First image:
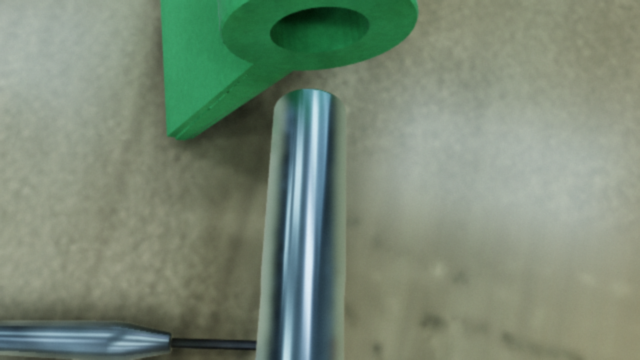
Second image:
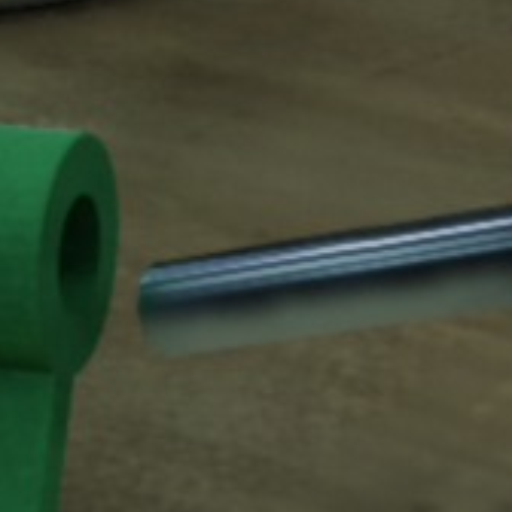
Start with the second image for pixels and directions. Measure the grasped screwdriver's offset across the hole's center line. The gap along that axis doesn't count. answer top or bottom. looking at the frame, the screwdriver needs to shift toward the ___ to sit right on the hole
top
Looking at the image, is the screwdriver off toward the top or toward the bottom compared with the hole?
It's off toward the bottom of the image.
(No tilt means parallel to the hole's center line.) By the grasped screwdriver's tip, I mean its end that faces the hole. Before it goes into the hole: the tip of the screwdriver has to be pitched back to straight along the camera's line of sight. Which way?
Toward the lens
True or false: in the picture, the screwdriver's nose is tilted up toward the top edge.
False
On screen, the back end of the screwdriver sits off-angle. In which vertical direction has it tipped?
Up
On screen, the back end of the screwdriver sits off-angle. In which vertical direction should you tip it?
Down
